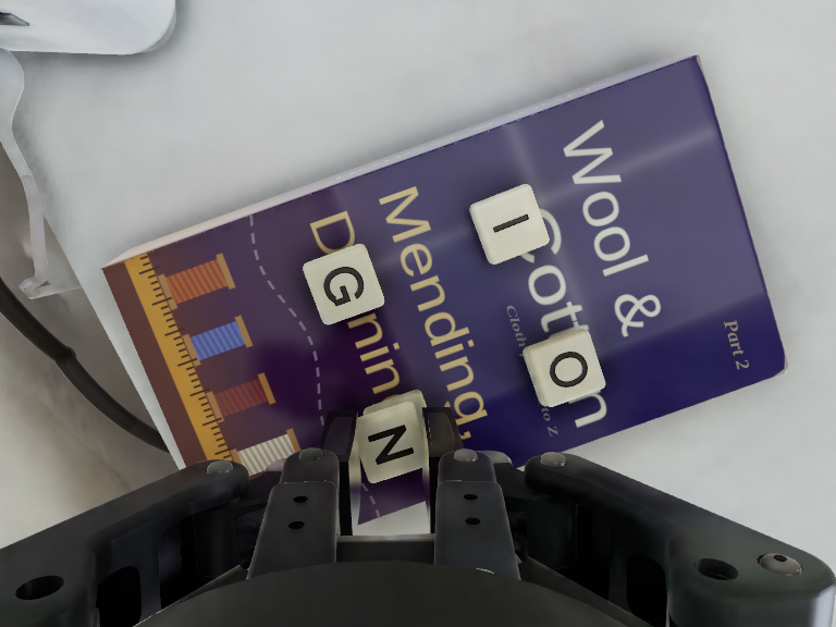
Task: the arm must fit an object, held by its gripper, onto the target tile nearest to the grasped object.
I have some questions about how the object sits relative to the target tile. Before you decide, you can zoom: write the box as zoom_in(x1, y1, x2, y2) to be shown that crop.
zoom_in(310, 350, 460, 500)
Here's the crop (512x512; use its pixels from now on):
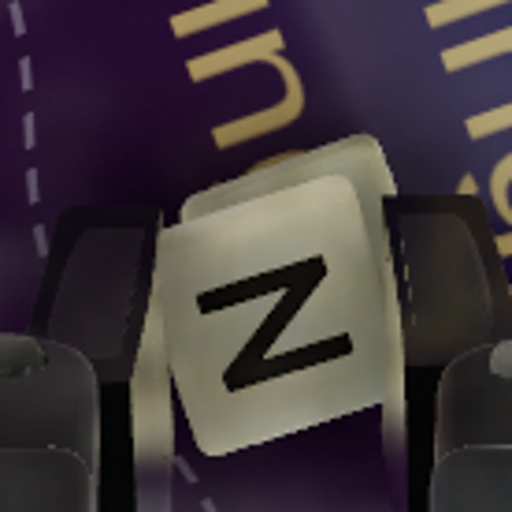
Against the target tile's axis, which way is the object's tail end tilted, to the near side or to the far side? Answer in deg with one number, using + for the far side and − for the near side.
1
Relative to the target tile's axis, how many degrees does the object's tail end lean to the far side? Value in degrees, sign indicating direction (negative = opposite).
1
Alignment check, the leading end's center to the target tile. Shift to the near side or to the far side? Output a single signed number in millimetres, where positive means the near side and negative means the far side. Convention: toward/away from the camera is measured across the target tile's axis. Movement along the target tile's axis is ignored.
-0.4
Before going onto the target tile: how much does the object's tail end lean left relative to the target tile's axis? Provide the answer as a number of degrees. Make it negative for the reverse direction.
0
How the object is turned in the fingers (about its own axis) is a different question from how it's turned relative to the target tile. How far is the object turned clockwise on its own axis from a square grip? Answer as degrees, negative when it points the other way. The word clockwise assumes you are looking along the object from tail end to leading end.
-18
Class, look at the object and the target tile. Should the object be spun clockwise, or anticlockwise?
anticlockwise
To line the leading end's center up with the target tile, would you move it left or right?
right
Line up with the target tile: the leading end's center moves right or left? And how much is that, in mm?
right, 3.3 mm
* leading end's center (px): x=275, y=307
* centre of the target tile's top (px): x=311, y=274
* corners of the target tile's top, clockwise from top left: x=172, y=213, x=375, y=137, x=449, y=334, x=249, y=408
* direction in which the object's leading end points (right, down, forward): [-0.04, -0.14, 0.99]
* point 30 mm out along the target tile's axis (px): x=317, y=397
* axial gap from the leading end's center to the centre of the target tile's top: 10.0 mm
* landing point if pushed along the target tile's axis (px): x=275, y=270
